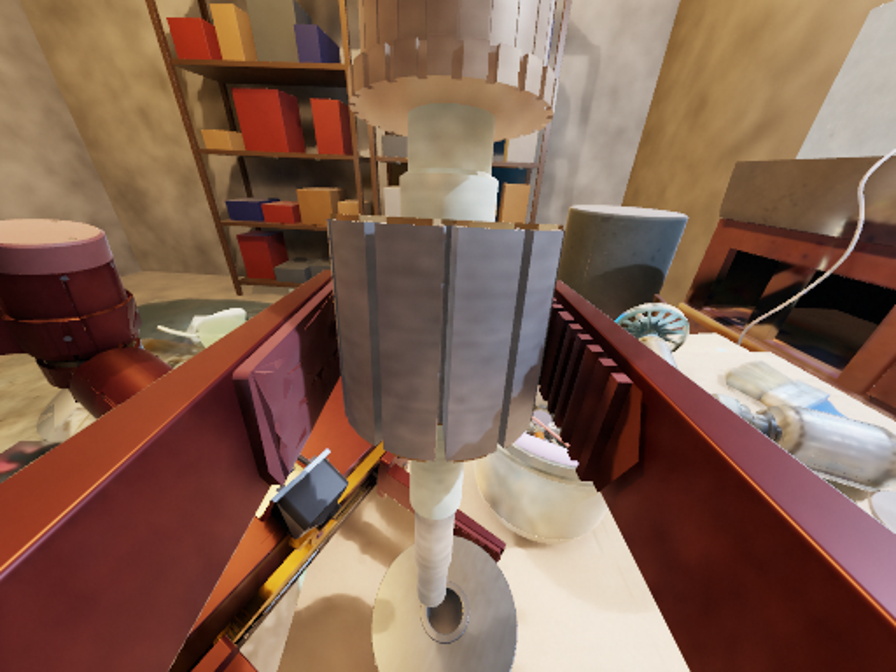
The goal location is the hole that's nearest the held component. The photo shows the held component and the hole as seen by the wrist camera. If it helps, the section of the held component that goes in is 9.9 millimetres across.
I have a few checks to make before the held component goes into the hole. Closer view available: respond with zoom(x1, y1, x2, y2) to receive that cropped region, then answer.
zoom(350, 490, 530, 670)
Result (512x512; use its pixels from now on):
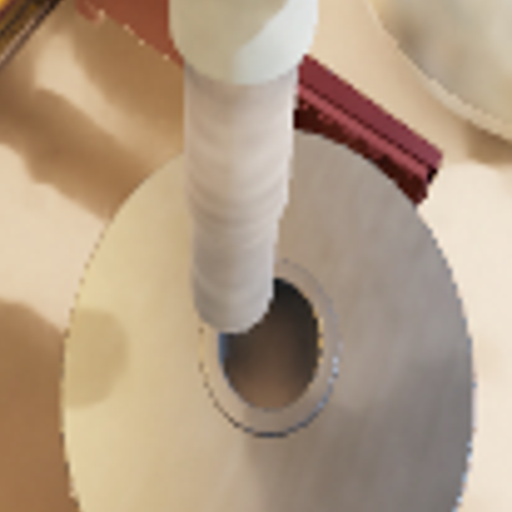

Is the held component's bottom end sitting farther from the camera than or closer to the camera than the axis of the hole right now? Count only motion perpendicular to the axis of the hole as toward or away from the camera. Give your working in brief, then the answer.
Bottom at (231, 289), hole at (269, 339)
Gap along the axis ≈ 19.2 mm
Pushed straight in, it lands at (229, 358)
Its miss has a component of 21.2 px closer to the camera
Scale that way ≈ 9.57 px/mm
Offset = 21.2 / 9.57 = 2.2 mm
=> closer

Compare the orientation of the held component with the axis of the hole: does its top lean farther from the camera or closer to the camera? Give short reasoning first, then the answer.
Bottom at (231, 289)
30 mm back along its center line: (238, 118)
If it were straight, that would be at (235, 154)
The difference has a component of 37.5 px farther from the camera
At about 9.89 px/mm, that's 37.5 / 9.89 = 3.8 mm
Its top leans asin(3.8 / 30) = 7° that way, so its bottom points closer to the camera
=> farther

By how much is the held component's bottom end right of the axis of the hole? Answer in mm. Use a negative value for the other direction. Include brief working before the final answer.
Bottom at (231, 289), hole at (269, 339)
Gap along the axis ≈ 19.2 mm
Pushed straight in, it lands at (229, 358)
Its miss has a component of 39.2 px left
Scale that way ≈ 7.46 px/mm
Offset = 39.2 / 7.46 = 5.3 mm
=> -5.3

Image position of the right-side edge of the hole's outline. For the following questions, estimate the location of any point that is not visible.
(320, 343)

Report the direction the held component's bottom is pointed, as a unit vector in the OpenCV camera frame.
[-0.05, 0.93, 0.36]

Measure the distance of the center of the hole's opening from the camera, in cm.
15.6 cm

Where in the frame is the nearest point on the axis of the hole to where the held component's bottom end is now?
(275, 270)

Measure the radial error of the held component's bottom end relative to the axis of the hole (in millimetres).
5.7

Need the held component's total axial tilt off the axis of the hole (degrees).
7
